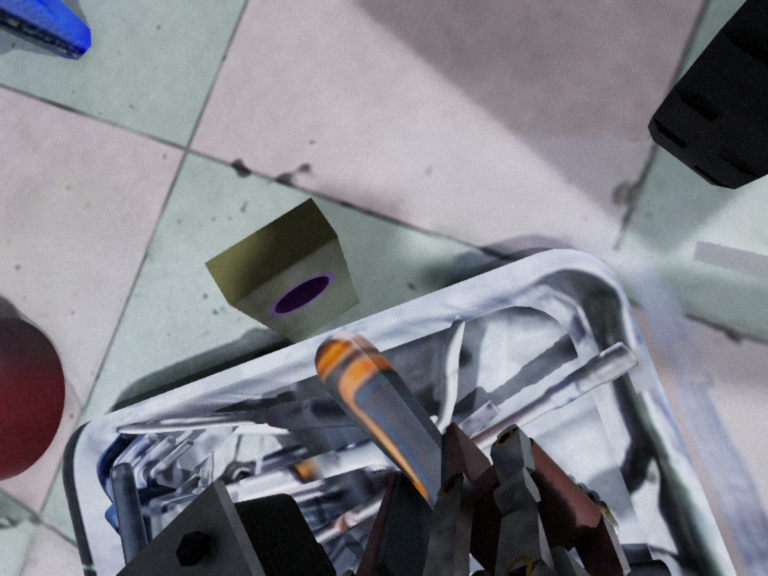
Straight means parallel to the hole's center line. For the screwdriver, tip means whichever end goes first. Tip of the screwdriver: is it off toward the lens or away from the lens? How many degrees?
Away from the lens, 4°

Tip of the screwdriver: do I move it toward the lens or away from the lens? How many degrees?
Toward the lens, 4°

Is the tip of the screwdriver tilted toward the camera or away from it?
away

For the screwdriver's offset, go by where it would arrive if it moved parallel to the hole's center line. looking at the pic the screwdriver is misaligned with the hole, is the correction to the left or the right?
to the right

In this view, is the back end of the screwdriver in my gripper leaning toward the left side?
No

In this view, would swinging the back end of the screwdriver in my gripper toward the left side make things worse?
No

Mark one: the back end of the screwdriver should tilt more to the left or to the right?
left
